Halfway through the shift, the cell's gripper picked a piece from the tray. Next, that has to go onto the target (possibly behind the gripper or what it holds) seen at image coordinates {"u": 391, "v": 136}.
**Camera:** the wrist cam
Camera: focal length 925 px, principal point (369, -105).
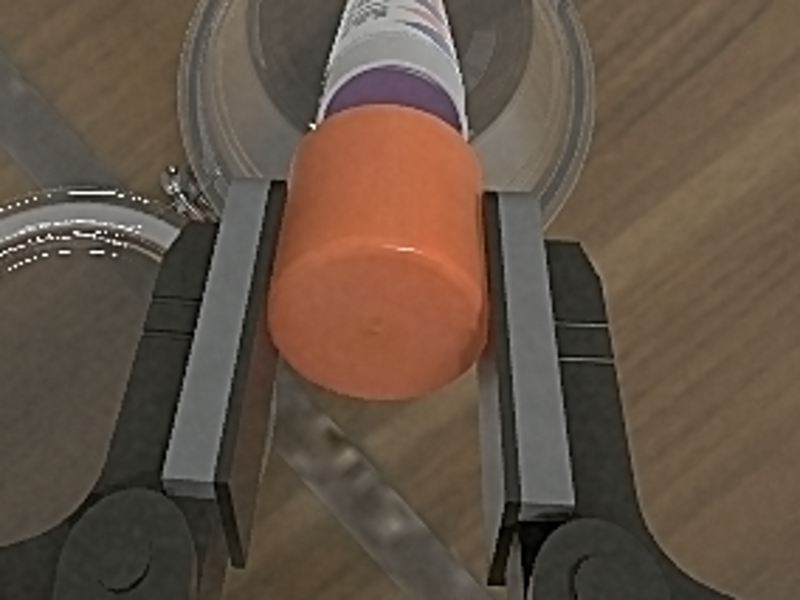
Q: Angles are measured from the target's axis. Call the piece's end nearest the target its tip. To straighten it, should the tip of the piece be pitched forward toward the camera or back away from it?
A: The tip should be pitched back away from the camera.
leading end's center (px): (385, 180)
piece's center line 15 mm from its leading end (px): (380, 263)
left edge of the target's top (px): (313, 132)
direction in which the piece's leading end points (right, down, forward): [0.06, -0.43, 0.90]
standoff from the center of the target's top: 18.9 mm
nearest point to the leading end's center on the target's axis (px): (389, 180)
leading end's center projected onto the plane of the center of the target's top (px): (387, 136)
